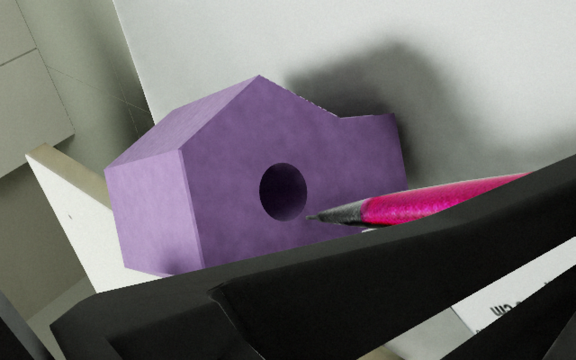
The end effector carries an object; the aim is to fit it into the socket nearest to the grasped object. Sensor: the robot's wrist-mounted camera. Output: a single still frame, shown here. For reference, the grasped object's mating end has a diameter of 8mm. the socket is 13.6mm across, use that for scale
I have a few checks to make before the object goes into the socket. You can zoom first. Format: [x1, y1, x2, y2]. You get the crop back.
[210, 120, 430, 340]
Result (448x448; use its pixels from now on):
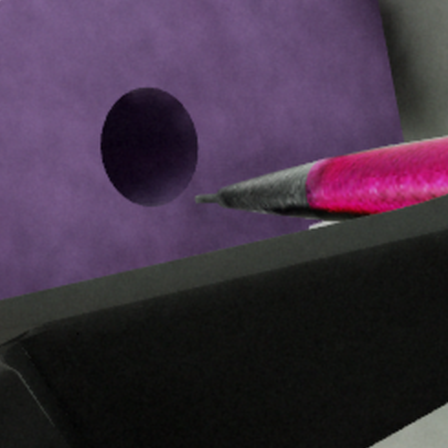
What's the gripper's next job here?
Move the object 6.3 mm toward the top of the picture and 5.6 mm nearer to the camera. Then push it straight in.
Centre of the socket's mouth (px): (150, 146)
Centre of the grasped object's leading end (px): (197, 199)
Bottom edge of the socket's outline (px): (154, 206)
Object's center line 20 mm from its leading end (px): (321, 190)
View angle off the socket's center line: 36°
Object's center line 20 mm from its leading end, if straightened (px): (318, 195)
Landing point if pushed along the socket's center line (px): (193, 199)
